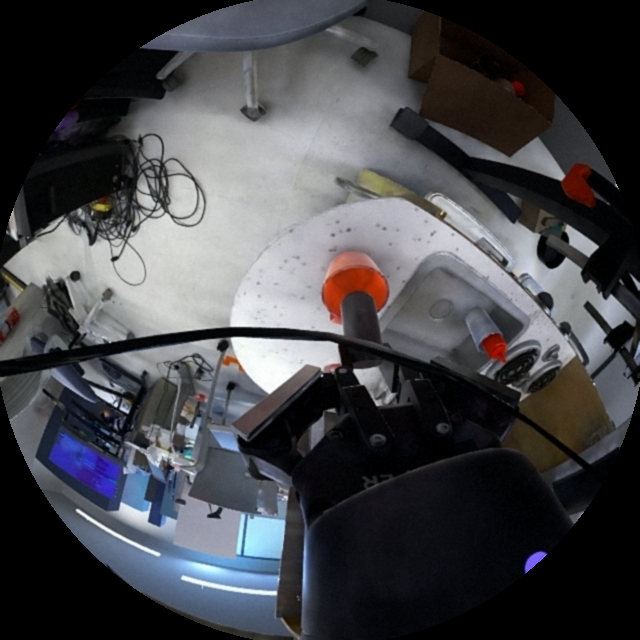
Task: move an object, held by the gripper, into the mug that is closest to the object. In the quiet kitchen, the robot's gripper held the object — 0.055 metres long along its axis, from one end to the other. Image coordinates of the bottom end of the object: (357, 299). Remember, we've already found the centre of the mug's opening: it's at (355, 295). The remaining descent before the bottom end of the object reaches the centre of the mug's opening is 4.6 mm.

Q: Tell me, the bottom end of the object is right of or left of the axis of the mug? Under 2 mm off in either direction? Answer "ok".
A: ok
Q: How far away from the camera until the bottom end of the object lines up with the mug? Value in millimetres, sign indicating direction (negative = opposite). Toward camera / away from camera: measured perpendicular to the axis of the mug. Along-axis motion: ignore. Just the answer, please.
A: -0.3
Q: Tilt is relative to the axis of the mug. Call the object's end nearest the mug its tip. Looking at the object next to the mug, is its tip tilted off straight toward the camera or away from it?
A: Its tip is tilted off toward the camera.
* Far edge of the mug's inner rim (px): (359, 318)
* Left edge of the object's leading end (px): (342, 301)
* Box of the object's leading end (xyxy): [341, 290, 372, 306]
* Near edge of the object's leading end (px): (355, 290)
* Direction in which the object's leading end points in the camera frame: [-0.05, -0.89, 0.46]
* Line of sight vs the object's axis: 59 deg
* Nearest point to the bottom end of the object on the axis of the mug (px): (356, 299)
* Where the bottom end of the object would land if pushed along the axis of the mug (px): (356, 295)
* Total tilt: 21 deg
